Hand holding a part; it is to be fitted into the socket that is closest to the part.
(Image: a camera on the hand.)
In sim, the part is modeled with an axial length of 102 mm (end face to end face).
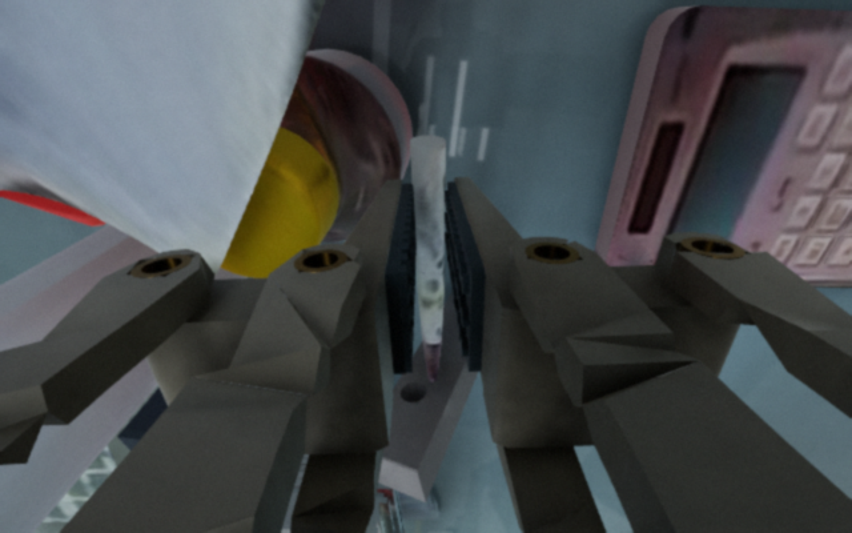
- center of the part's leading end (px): x=432, y=378
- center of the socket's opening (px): x=413, y=391
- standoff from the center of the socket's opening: 3.5 mm
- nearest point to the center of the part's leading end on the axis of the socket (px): x=412, y=386
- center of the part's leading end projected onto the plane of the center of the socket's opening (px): x=433, y=384

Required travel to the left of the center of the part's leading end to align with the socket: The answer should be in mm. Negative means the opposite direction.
9.1

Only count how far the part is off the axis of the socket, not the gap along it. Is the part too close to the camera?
No.

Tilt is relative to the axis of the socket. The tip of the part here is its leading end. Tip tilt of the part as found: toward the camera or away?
As found, the tip is tilted 8.2° away from the camera.

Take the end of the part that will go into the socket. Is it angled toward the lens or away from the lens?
Away from the lens
